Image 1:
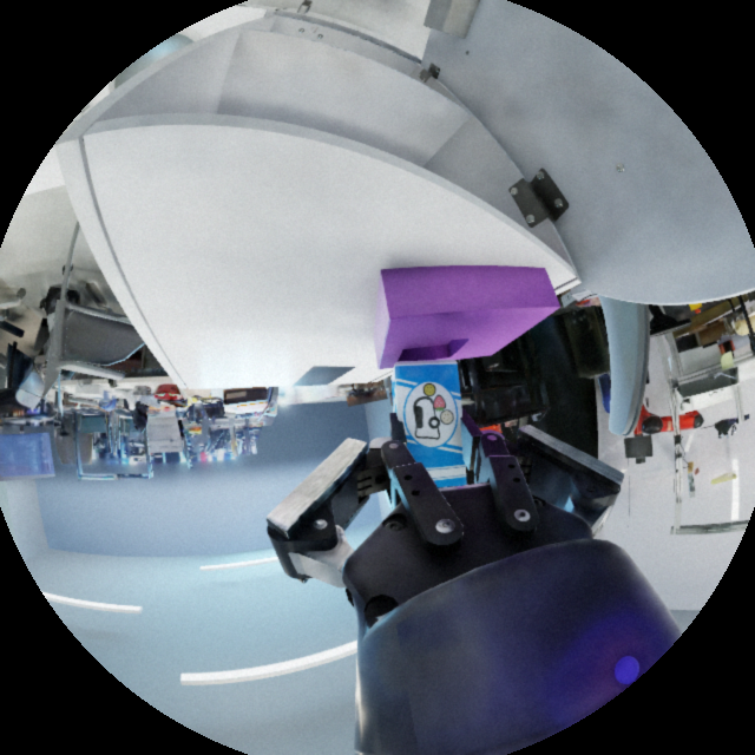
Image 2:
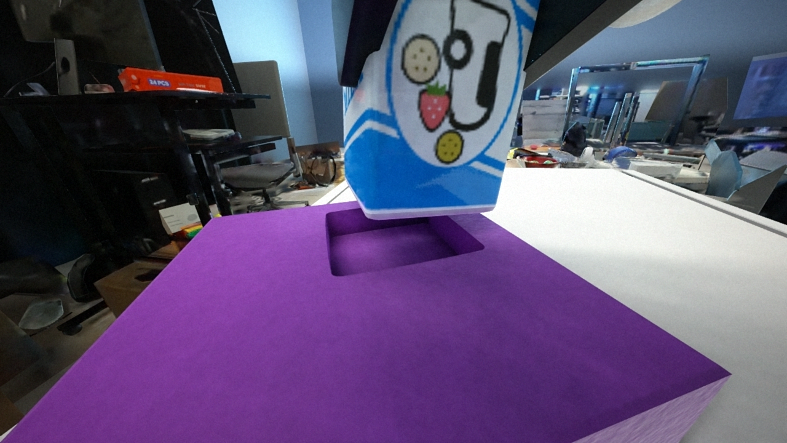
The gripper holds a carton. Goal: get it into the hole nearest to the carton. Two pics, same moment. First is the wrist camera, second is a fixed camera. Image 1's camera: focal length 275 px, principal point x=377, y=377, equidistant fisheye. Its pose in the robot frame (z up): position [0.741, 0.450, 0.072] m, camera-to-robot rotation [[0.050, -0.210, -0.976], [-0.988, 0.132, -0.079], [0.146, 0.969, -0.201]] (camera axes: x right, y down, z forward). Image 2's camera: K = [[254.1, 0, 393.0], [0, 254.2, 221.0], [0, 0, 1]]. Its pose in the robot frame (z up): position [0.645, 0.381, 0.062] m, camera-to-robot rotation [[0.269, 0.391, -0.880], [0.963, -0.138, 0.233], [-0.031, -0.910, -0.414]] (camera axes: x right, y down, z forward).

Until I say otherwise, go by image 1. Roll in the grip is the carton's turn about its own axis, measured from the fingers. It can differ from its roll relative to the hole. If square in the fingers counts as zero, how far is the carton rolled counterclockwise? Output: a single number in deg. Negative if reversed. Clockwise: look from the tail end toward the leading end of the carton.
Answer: -1
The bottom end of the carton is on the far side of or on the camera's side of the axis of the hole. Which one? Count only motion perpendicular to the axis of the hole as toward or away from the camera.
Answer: far side
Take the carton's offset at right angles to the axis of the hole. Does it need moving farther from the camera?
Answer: No.
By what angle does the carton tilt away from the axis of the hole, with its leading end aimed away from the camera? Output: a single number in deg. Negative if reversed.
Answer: 1
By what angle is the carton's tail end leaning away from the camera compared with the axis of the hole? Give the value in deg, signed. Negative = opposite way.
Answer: -1
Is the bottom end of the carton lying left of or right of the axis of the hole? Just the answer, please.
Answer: left
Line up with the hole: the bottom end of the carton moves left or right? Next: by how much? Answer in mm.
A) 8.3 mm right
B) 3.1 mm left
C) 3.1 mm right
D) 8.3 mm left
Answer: A
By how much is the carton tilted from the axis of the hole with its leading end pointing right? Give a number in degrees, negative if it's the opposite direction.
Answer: 5
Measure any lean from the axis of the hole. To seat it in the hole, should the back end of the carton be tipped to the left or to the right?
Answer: right
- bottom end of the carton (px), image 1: x=421, y=367
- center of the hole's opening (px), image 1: x=431, y=352
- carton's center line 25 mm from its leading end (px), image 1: x=424, y=405
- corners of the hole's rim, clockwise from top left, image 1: x=404, y=345, x=471, y=337, x=450, y=357, x=396, y=364
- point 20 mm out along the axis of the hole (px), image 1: x=436, y=381
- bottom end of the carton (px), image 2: x=410, y=196
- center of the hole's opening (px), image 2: x=392, y=227
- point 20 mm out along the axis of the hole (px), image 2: x=390, y=165
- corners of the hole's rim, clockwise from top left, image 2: x=324, y=212, x=427, y=199, x=489, y=249, x=329, y=279
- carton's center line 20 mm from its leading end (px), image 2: x=416, y=132
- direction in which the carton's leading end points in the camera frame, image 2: [-0.06, 0.92, 0.39]
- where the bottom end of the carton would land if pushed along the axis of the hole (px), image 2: x=410, y=220
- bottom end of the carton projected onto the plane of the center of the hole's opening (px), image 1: x=419, y=355
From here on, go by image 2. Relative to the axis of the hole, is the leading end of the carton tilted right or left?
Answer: left
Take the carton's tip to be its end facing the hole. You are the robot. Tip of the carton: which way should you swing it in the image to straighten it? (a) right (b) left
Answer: a
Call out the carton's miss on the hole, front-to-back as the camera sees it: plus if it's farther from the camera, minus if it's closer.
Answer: +5.8 mm
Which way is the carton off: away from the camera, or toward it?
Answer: away
